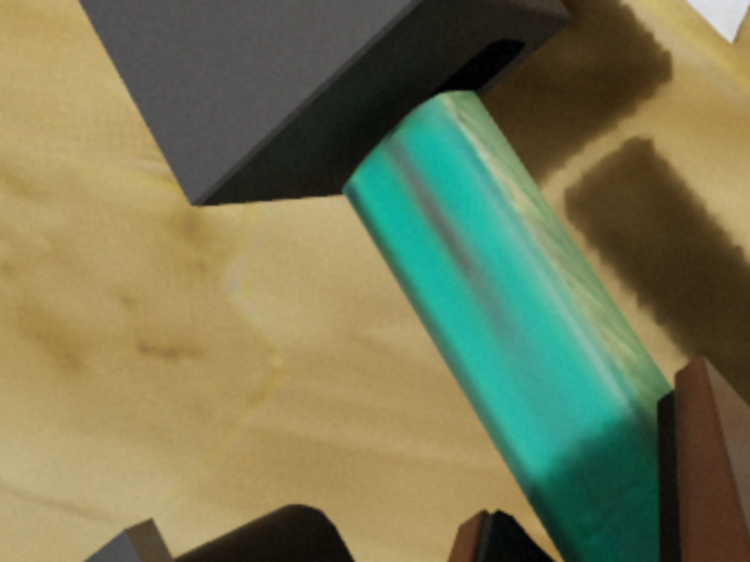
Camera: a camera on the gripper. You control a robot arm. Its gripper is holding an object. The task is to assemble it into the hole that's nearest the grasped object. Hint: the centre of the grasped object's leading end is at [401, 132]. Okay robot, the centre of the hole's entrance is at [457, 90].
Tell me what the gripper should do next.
Turn the object 7° clockwise, as seen from its rear end. Move the object 9.8 mm right and 7.1 mm away from the camera. Then guide it straight in.
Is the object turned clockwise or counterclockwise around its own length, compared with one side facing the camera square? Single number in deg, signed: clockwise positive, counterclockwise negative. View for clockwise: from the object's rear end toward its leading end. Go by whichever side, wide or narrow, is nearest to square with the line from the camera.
-33
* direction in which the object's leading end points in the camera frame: [-0.53, -0.78, 0.34]
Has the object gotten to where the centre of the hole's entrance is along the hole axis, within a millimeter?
no
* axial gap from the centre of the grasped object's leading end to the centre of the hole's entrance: 3.2 mm
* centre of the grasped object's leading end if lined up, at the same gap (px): [469, 107]
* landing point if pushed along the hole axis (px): [390, 114]
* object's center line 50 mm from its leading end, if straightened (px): [607, 456]
